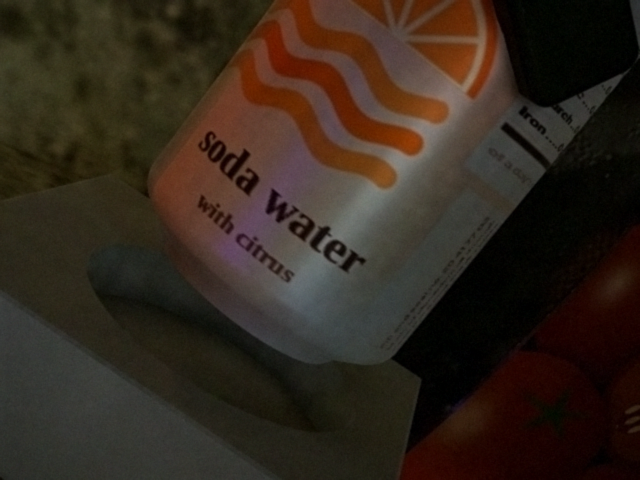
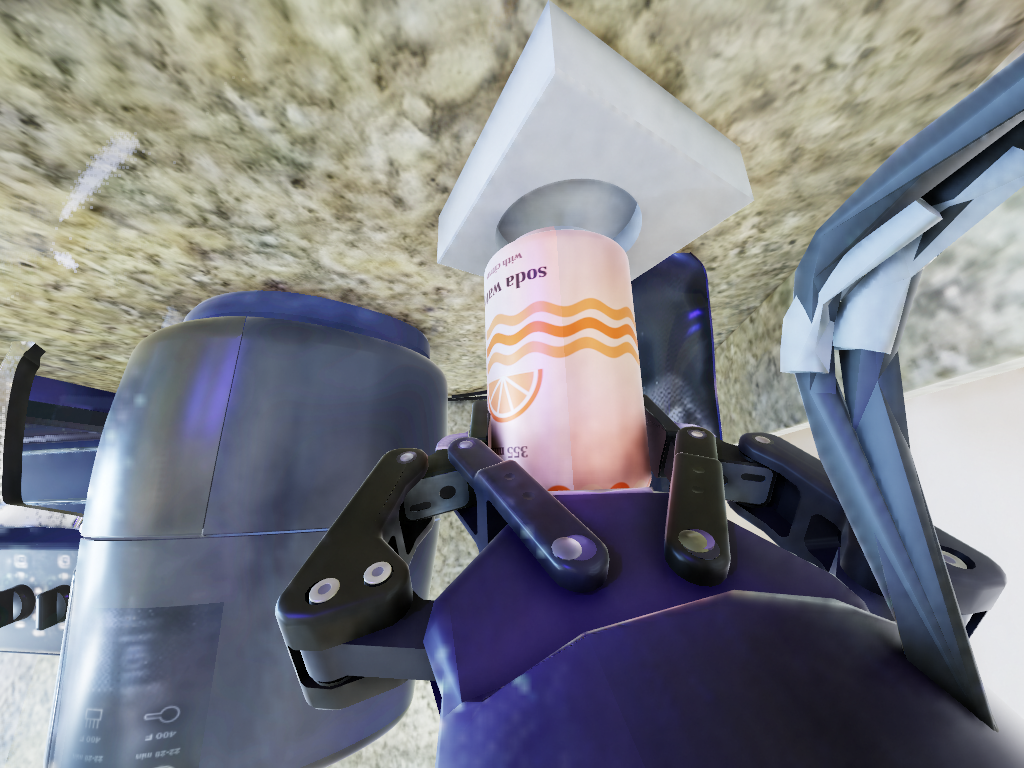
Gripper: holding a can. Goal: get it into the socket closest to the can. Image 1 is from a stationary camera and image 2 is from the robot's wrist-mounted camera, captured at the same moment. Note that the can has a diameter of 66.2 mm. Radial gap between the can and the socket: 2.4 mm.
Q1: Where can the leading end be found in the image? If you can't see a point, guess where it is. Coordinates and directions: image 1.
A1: (245,296)
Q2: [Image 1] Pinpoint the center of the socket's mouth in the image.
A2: (226,332)
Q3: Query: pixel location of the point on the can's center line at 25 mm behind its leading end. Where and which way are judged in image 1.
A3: (315,207)
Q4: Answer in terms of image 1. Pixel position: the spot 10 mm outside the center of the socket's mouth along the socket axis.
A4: (248,296)
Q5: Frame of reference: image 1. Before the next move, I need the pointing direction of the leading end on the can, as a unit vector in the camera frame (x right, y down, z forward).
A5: [-0.61, 0.78, 0.15]
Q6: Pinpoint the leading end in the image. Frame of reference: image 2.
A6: (553,254)
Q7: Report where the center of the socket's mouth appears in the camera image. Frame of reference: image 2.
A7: (566,238)
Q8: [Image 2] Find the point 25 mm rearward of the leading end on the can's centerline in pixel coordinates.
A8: (556,304)
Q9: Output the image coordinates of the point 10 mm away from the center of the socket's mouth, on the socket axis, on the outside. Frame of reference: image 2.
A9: (568,255)
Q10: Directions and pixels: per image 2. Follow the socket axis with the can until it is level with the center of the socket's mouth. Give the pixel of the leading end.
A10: (551,232)
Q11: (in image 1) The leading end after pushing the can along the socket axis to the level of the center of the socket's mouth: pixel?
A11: (216,342)
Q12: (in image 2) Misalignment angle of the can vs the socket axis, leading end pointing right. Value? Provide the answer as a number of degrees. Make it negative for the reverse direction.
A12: 0
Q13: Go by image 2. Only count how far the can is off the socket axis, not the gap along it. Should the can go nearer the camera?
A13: No
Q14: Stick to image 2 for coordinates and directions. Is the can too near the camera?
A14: Yes
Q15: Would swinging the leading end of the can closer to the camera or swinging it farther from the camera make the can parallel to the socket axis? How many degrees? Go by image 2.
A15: 7 degrees farther
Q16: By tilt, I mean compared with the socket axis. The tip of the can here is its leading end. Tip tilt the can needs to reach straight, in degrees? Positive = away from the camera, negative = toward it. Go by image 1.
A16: +4°
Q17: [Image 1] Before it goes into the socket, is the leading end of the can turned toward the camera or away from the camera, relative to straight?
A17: toward
